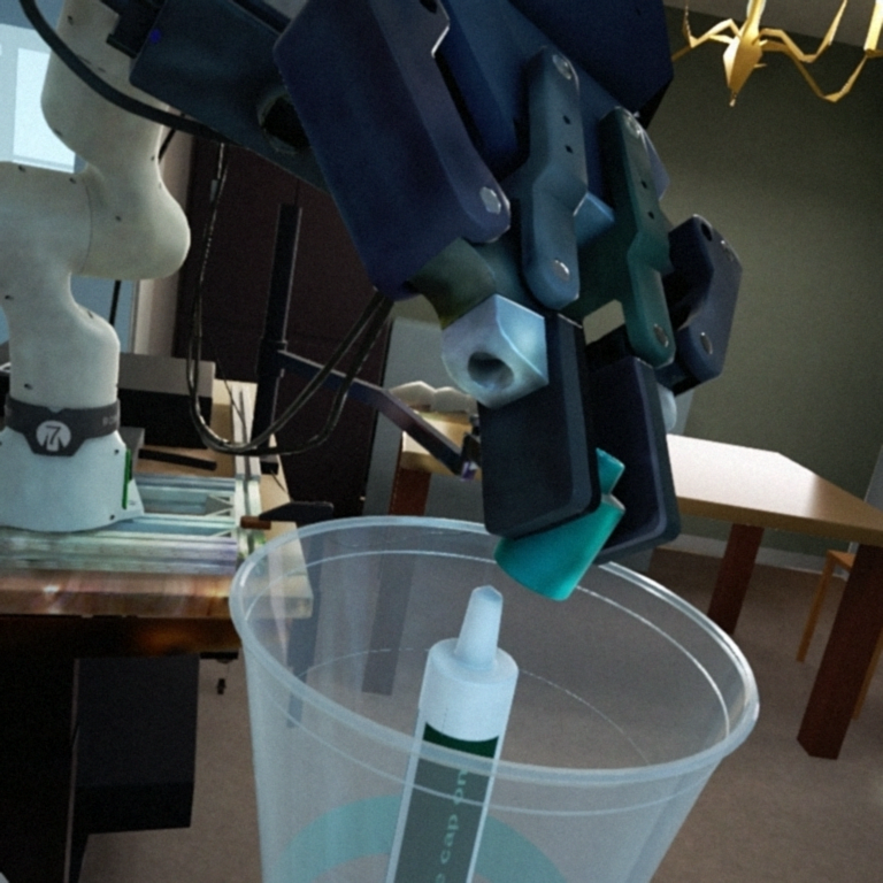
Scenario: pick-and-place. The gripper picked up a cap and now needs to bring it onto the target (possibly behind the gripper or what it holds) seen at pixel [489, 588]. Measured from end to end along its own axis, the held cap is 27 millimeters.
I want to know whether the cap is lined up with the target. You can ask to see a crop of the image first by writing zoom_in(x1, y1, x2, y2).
zoom_in(440, 490, 600, 650)
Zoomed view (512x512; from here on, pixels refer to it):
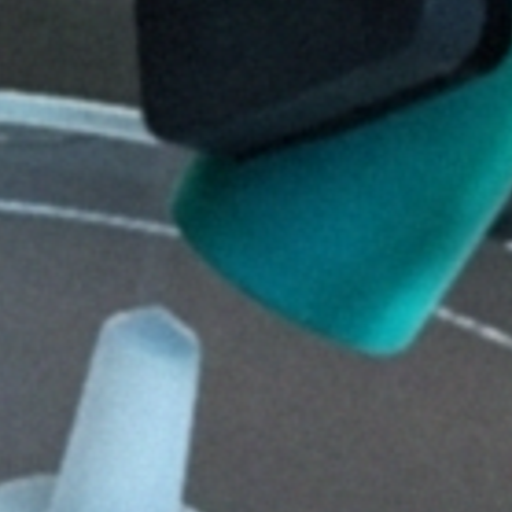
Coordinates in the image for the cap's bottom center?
(283, 274)
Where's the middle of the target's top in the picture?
(156, 314)
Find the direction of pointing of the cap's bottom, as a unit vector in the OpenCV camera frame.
[-0.48, 0.86, 0.17]
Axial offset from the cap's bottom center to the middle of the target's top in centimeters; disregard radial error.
0.43 cm
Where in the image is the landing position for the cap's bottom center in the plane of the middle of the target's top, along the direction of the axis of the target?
(268, 340)
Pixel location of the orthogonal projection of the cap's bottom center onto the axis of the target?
(169, 248)
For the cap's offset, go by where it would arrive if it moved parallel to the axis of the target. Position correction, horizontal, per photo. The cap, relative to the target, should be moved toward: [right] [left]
Left
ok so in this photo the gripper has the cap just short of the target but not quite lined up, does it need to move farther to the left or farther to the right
farther to the left
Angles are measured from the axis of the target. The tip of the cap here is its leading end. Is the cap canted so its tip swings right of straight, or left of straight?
Left
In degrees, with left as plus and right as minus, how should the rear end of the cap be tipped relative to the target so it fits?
+18°
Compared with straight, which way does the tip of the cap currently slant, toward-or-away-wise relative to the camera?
Toward the camera
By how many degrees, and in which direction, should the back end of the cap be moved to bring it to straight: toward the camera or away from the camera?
5°, toward the camera
